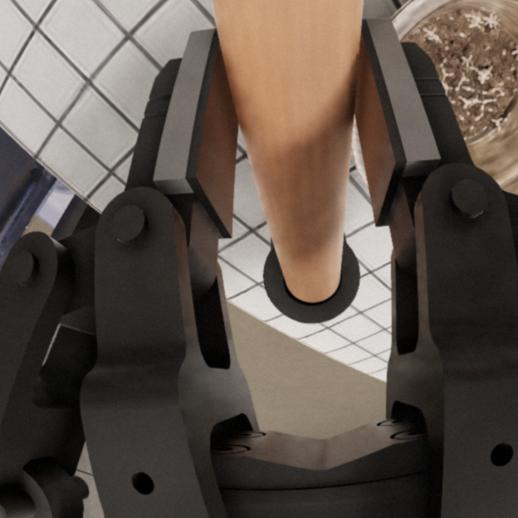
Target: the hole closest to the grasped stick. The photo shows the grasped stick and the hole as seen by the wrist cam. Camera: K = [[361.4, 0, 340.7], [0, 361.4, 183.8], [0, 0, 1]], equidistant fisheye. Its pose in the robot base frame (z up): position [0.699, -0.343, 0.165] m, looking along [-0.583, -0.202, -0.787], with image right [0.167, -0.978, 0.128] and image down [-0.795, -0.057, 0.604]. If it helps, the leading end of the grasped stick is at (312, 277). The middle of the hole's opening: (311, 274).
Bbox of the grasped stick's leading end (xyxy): [286, 253, 339, 303]
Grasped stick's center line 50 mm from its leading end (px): (307, 231)
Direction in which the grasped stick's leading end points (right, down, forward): [-0.03, 0.56, 0.83]
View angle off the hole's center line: 9 degrees
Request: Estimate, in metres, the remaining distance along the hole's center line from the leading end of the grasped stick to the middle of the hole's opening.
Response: Can't tell exactly from nearly end-on: roughly 0.000 to 0.013 m. A side view would help.
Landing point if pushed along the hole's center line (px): (312, 278)
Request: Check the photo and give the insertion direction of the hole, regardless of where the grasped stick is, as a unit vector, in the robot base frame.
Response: [-0.86, -0.14, -0.49]
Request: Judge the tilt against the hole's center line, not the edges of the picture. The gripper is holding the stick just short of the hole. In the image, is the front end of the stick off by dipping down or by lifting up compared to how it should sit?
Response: down
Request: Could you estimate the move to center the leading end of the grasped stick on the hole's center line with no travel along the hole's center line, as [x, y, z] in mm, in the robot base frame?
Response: [1.0, 0.6, -1.9]
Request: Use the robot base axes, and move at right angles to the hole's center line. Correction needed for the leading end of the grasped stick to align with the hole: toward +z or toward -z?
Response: -z
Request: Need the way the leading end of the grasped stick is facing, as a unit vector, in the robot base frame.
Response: [-0.93, -0.17, -0.31]
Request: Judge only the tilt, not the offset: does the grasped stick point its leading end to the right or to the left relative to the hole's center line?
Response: Right
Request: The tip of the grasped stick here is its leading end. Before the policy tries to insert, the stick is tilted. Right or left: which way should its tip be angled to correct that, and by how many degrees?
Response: Left, 2 degrees
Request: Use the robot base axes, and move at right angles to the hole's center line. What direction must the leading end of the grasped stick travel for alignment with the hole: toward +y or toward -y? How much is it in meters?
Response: +y, 0.001 m
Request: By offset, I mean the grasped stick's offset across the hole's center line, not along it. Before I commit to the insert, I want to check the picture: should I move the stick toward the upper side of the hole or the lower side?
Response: Move it toward the upper side in the picture.
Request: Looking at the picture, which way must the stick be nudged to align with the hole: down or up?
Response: Up
